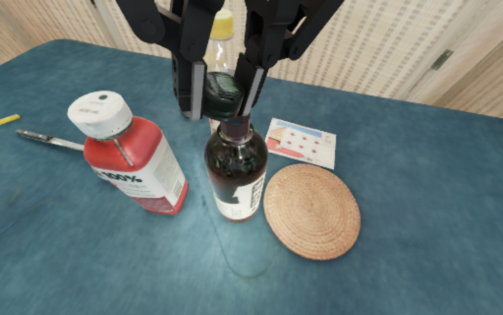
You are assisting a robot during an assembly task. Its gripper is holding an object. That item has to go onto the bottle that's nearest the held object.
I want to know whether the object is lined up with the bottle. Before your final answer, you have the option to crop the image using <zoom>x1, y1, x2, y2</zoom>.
<zoom>170, 50, 270, 150</zoom>
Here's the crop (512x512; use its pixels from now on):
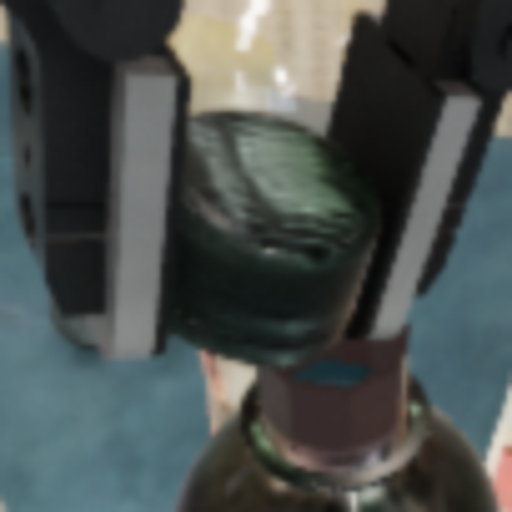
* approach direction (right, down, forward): [-0.05, 0.56, 0.83]
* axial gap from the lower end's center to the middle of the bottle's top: 11.2 mm
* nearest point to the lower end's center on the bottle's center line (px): (331, 276)

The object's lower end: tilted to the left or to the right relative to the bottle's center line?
left

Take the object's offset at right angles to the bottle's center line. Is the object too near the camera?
Yes
